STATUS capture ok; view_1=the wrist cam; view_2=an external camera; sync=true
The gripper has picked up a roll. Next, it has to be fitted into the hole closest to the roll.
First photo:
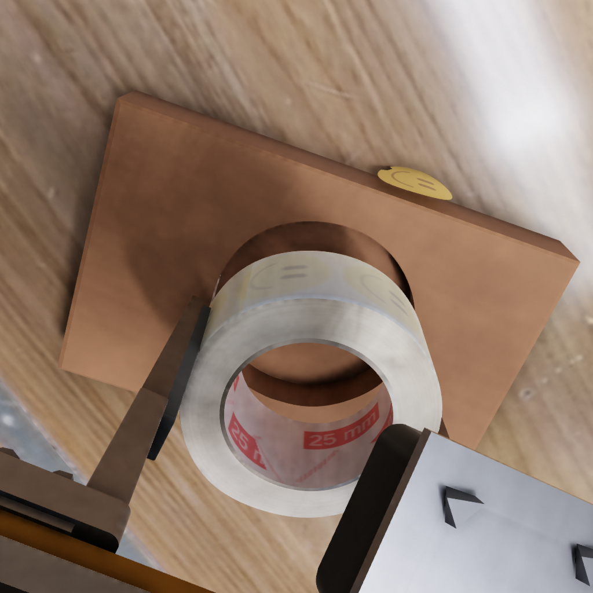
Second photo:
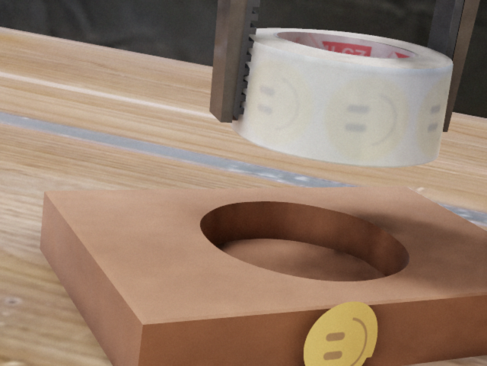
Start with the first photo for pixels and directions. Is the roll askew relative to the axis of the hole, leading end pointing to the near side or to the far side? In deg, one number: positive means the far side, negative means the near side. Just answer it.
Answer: -2
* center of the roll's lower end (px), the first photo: [308, 356]
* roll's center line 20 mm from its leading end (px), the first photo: [306, 394]
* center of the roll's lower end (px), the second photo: [333, 139]
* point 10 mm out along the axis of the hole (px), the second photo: [310, 208]
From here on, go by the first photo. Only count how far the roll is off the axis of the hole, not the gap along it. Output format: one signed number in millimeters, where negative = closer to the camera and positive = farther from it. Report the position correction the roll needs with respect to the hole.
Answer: 5.2
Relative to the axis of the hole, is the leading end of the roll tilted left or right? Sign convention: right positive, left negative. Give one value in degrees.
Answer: -1
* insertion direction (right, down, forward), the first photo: [0.05, -0.40, 0.91]
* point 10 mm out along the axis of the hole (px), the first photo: [309, 332]
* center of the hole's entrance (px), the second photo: [305, 237]
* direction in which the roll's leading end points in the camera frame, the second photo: [-0.11, 0.95, 0.28]
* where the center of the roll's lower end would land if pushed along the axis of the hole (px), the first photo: [312, 305]
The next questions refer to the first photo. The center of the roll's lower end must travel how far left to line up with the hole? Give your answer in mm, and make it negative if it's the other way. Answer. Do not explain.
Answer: 0.4
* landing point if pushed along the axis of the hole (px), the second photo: [315, 242]
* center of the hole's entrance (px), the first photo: [310, 319]
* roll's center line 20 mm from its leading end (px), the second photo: [342, 77]
